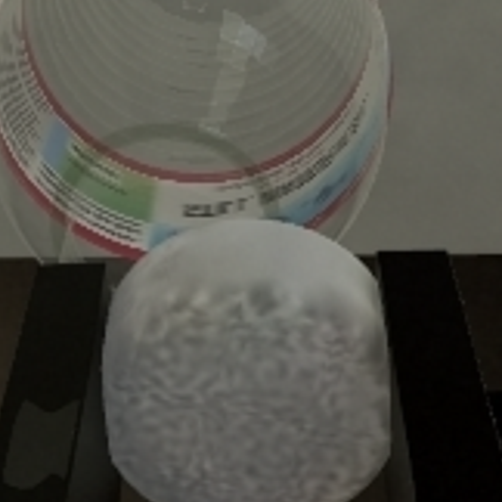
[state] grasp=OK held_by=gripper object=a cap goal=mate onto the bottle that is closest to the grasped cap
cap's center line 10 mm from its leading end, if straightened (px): (249, 408)
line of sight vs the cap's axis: 33°
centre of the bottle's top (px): (159, 275)
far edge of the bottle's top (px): (154, 358)
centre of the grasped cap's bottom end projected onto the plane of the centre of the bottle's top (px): (250, 259)
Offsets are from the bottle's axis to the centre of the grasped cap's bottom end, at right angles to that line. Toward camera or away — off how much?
2.9 mm toward the camera.
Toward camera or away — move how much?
2.9 mm away from the camera.
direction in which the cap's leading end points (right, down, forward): [0.02, -0.42, 0.91]
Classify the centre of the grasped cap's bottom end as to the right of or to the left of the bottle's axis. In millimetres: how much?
right, 9.9 mm
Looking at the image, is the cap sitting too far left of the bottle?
No
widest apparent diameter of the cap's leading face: 291 px
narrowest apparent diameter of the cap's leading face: 245 px
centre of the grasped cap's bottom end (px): (249, 345)
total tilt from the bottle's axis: 1°
